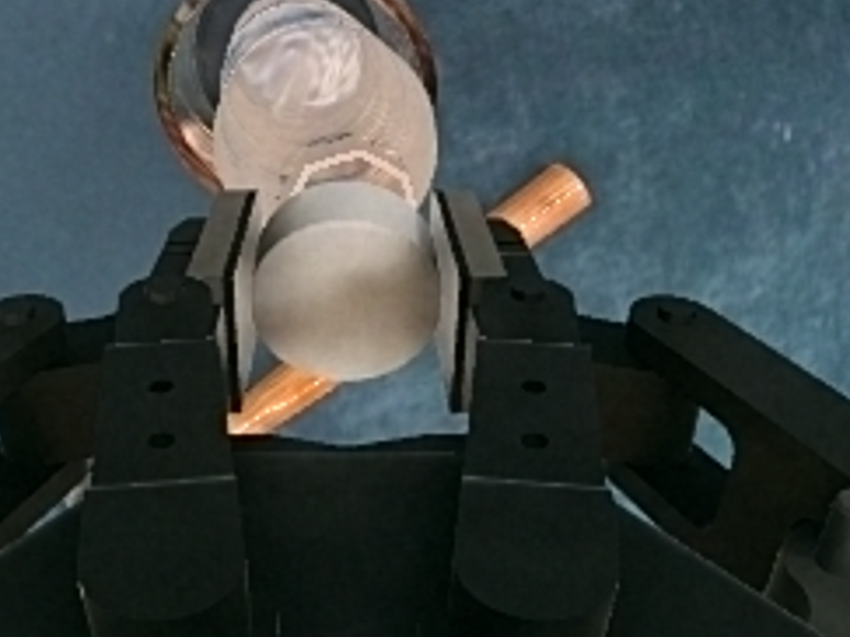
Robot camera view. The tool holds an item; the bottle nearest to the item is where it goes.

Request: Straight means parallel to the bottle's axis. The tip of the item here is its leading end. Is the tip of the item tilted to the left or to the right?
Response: The tip is tilted to the right.
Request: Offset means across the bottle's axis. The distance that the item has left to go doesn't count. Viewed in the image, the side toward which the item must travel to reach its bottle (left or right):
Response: Right
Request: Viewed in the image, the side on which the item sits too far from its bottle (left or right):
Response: Left
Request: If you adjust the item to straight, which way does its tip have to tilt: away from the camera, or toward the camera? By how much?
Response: Away from the camera, 9 degrees
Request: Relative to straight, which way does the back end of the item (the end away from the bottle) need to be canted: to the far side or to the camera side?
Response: Camera side
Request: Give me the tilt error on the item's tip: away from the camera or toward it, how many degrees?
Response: Toward the camera, 9°
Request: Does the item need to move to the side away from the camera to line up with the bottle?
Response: No
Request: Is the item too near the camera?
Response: No
